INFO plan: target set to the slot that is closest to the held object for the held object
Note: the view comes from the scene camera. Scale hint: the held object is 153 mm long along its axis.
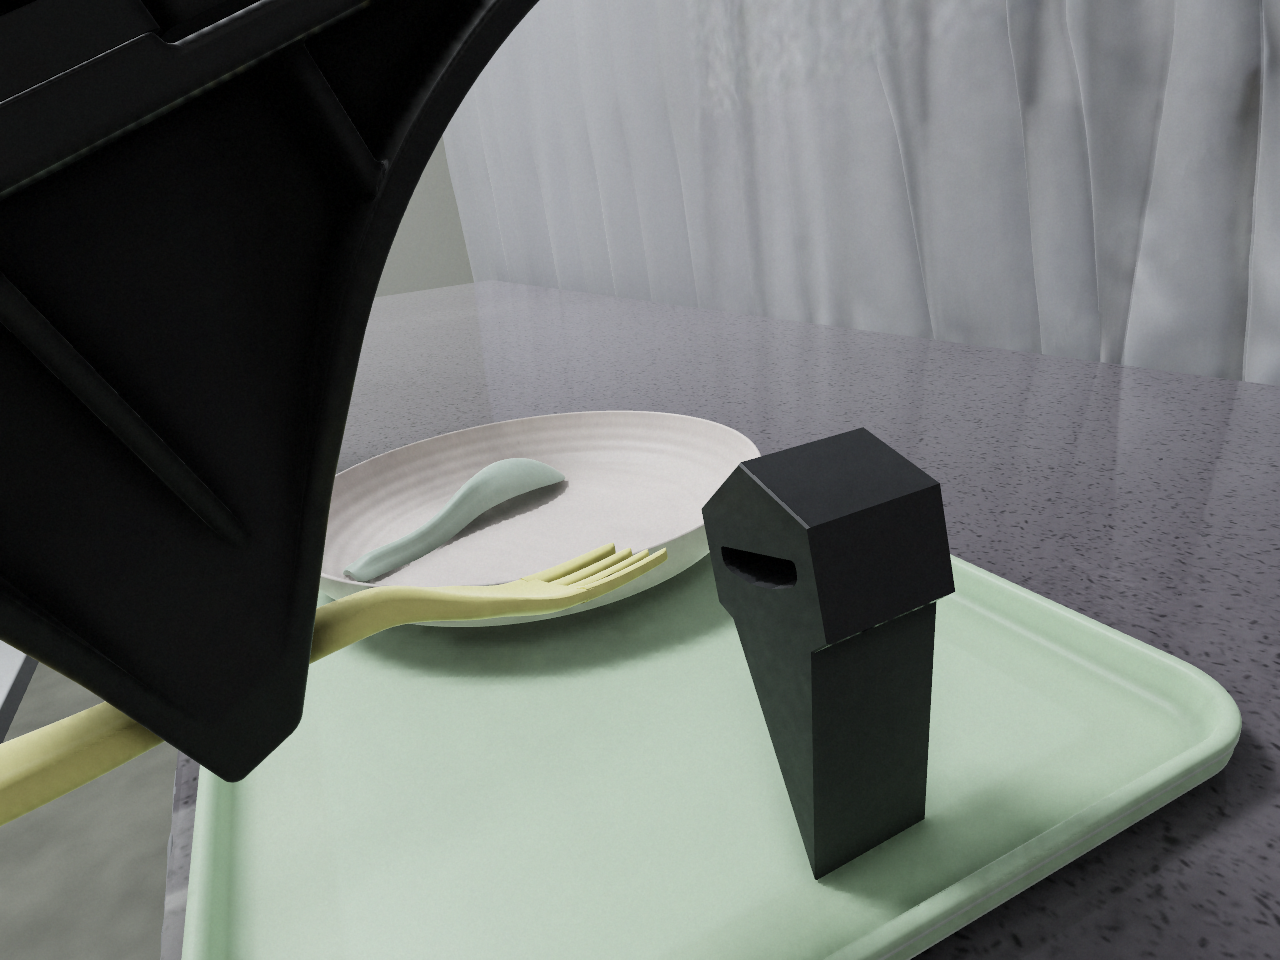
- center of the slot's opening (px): [757, 569]
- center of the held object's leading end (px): [639, 552]
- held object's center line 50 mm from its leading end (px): [429, 654]
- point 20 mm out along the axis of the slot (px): [677, 598]
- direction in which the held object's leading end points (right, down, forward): [0.75, -0.31, 0.59]
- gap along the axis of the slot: 21.5 mm
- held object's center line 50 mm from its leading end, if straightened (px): [407, 627]
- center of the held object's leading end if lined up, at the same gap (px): [671, 600]
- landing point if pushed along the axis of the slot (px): [723, 525]
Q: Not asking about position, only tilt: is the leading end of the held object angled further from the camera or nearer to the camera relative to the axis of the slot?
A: further
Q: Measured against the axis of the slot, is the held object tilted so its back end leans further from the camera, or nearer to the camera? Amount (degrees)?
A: nearer, 12°
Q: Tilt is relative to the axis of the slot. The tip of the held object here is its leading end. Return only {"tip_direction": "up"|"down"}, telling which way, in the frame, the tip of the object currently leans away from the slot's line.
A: {"tip_direction": "up"}
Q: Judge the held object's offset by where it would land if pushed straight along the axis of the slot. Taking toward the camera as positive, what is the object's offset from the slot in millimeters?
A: -7.8 mm
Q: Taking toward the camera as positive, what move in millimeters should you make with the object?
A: 7.8 mm
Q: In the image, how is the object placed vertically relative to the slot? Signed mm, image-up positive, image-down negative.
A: +11.6 mm
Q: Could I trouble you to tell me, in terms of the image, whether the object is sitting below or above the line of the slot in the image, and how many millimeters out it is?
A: Above, 11.6 mm
